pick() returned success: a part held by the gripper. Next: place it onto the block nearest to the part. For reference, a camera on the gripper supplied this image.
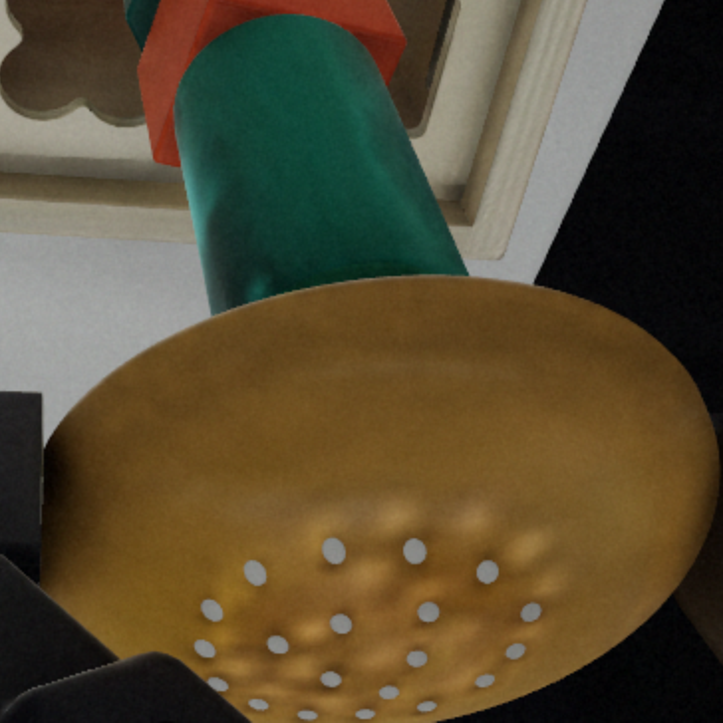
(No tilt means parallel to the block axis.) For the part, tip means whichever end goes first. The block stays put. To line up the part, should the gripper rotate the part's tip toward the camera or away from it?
Rotate the tip 11.7° away from the camera.

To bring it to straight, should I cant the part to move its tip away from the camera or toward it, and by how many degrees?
Tip away from the camera, 11.7°

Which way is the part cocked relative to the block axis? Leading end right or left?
Right

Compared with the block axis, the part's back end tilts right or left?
Left

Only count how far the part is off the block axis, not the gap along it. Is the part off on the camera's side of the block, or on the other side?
the other side

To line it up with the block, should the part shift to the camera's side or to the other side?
the camera's side

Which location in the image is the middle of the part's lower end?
(358, 488)

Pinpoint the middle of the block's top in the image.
(361, 370)

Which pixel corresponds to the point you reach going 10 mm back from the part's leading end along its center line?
(375, 571)

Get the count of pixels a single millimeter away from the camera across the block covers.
6.6

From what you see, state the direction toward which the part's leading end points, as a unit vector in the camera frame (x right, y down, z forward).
[-0.05, -0.74, 0.68]

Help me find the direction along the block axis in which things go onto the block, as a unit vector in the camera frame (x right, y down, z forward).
[-0.06, -0.57, 0.82]

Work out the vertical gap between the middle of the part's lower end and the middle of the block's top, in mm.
14.9

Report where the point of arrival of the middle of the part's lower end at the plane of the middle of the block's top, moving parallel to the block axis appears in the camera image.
(332, 397)
